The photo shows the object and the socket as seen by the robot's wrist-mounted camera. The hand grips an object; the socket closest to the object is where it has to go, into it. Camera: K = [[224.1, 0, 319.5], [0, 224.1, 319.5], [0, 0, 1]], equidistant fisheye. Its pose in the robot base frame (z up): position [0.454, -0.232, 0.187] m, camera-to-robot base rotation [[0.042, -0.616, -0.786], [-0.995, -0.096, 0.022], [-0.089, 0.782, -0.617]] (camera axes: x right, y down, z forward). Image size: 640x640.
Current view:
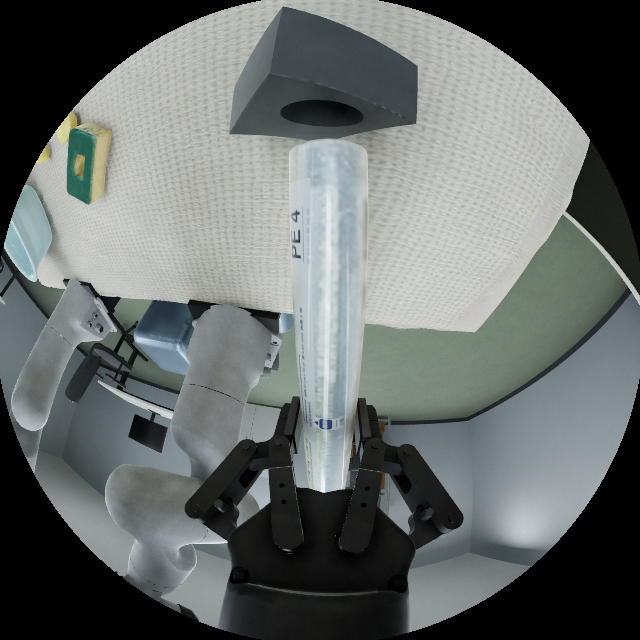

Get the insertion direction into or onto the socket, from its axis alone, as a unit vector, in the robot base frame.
[0.94, 0.00, -0.35]
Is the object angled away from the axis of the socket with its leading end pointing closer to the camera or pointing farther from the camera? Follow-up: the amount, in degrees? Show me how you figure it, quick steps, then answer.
If it were straight, the object would be seen about 78° from end-on
It's seen about 69° from end-on
Its rear end leans 78 - 69 = 9° closer to the camera, so its leading end points farther from the camera
Answer: farther, 9°
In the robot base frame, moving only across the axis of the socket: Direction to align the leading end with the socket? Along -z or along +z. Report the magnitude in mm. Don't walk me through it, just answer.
+z, 0.1 mm
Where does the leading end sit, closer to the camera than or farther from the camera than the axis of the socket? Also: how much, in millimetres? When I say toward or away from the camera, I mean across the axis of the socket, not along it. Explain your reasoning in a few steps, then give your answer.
Leading end at (328, 151), socket at (321, 115)
Gap along the axis ≈ 20.7 mm
Pushed straight in, it lands at (331, 115)
Its miss has a component of 0.2 px closer to the camera
Scale that way ≈ 0.64 px/mm
Offset = 0.2 / 0.64 = 0.3 mm
Answer: closer, 0.3 mm
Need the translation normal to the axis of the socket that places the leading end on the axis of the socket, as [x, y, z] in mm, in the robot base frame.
[0.0, 4.5, 0.1]
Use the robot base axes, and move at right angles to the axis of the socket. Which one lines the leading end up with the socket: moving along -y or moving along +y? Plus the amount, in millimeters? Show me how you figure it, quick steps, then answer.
Move right ≈ -4.5 mm, along [-0.02, -1.00, -0.06]
Move farther from the camera ≈ 0.3 mm, along [-0.35, 0.07, -0.93]
y: -4.5 × -1.0 + 0.3 × 0.07 = 4.5 mm
Answer: +y, 4.5 mm
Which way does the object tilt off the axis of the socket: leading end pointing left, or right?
left
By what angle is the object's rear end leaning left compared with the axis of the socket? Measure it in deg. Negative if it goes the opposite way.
-5
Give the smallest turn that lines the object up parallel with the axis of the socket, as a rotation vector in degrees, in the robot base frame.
[-2, -9, -5]
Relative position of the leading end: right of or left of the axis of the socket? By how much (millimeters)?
right, 4.5 mm
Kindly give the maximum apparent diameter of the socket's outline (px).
84 px
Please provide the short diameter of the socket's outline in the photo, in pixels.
26 px
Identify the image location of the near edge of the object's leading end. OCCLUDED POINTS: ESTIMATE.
(329, 137)
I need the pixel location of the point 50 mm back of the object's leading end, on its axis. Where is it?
(329, 248)
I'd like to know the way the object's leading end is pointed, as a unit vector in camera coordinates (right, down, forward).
[-0.01, -0.93, -0.37]
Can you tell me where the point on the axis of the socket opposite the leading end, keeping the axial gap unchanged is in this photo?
(318, 151)
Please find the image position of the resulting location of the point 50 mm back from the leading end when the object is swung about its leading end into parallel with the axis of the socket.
(320, 245)
